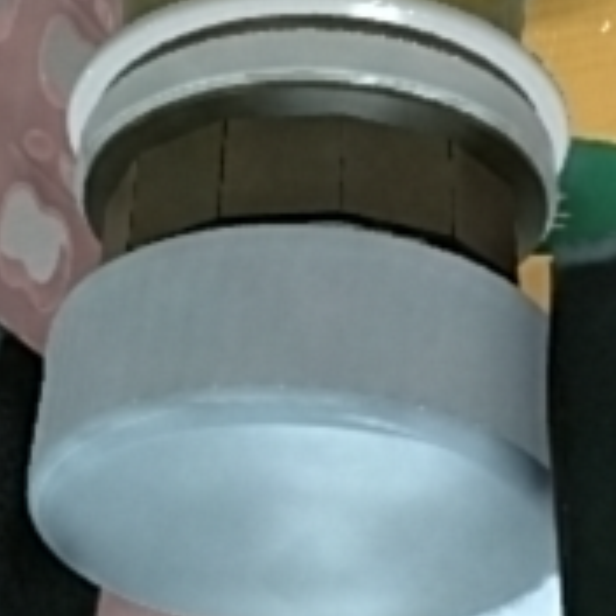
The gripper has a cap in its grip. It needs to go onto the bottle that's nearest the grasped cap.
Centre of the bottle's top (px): (311, 317)
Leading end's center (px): (310, 368)
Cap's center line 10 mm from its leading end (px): (300, 499)
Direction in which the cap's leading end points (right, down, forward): [0.05, -0.70, 0.71]
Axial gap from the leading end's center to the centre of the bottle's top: 4.9 mm
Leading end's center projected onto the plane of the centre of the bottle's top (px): (312, 307)

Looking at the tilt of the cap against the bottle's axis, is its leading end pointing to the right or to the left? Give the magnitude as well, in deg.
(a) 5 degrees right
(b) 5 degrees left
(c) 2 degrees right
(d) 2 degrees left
c

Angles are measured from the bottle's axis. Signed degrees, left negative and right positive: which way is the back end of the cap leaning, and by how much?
-2°

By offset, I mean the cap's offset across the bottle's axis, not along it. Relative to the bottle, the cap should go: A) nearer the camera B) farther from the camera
B

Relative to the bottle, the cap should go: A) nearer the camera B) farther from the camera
B

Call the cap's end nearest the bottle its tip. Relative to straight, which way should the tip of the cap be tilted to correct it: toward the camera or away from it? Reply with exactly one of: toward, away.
toward

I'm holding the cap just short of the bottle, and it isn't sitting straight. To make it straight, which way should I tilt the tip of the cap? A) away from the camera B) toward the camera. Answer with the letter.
B
